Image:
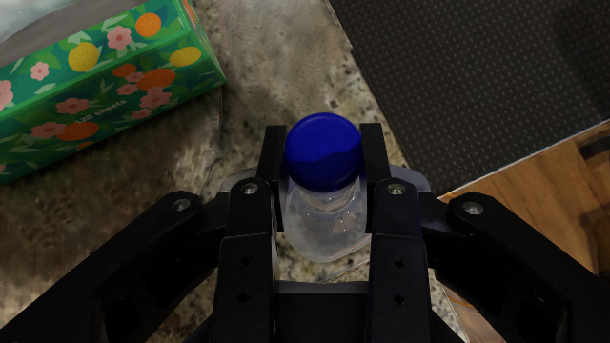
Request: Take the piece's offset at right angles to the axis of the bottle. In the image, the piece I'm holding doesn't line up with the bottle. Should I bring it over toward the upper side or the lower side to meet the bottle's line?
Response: lower
